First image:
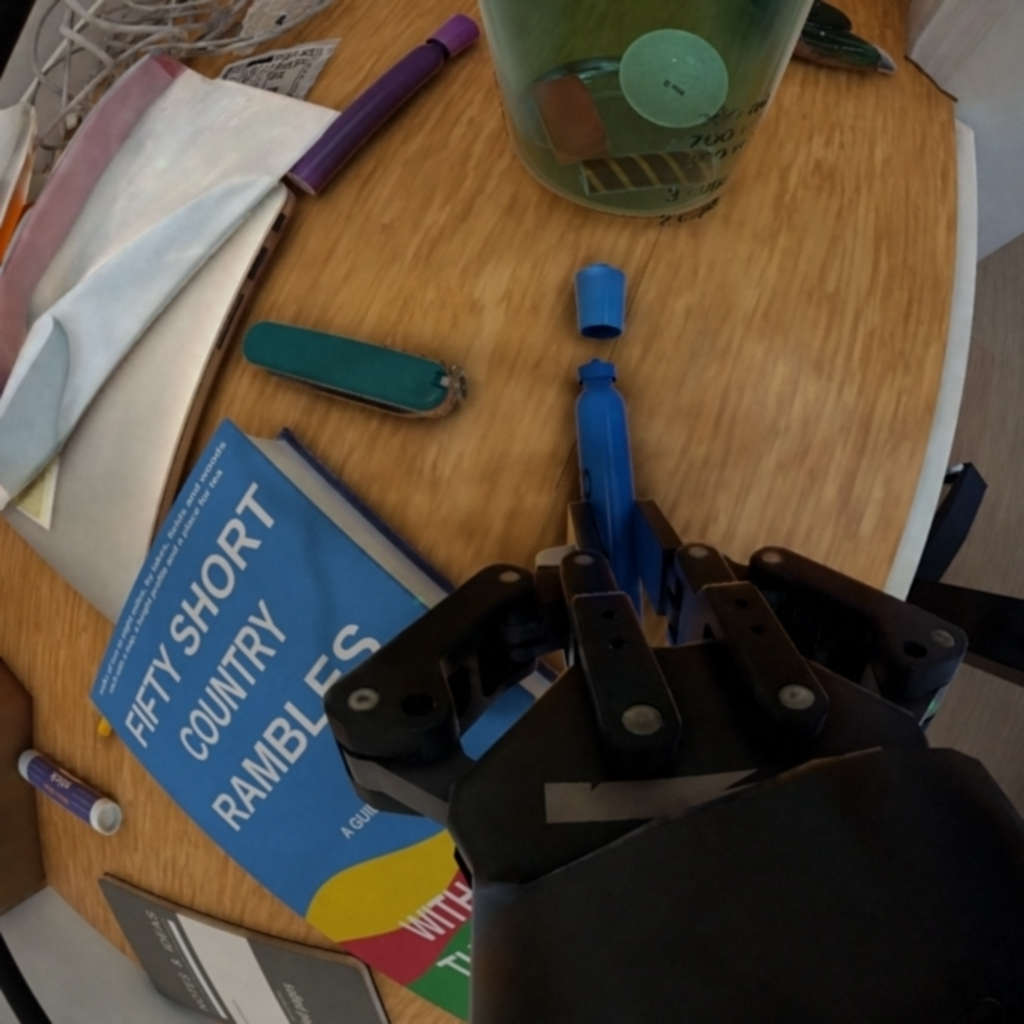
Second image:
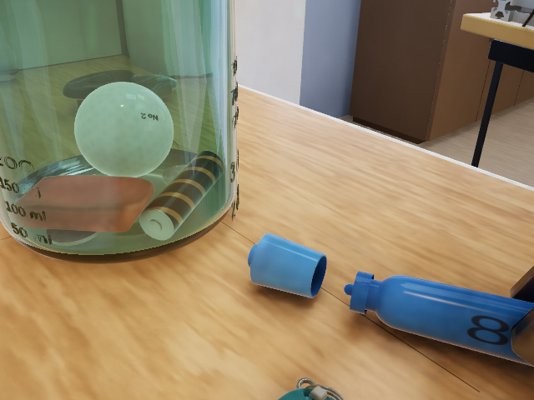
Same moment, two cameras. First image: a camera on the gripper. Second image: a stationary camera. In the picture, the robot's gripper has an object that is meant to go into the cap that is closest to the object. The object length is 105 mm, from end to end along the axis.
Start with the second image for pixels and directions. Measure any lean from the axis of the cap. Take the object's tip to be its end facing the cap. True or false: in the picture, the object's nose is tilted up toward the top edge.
False
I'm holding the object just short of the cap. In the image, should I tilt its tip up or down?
Up
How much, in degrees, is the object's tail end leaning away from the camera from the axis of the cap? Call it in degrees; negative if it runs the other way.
4
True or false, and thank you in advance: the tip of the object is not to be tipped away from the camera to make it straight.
False
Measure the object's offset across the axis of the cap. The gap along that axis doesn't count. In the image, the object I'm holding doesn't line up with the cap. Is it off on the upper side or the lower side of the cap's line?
lower
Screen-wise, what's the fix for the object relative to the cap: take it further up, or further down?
Take it further up on the screen.
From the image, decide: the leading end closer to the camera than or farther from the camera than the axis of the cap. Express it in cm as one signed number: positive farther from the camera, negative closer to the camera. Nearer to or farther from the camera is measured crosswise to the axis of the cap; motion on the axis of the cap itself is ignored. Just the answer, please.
-0.17
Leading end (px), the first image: (595, 357)
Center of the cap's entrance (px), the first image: (601, 332)
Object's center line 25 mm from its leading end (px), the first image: (602, 429)
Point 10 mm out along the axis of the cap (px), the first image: (601, 359)
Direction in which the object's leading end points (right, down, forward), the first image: [-0.07, -1.00, 0.02]
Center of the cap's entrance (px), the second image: (318, 276)
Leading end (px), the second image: (343, 288)
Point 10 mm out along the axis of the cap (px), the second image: (347, 285)
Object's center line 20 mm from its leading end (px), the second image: (406, 303)
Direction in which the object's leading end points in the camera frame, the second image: [-0.93, -0.18, 0.31]
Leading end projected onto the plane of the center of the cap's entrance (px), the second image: (316, 279)
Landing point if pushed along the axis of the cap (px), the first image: (595, 331)
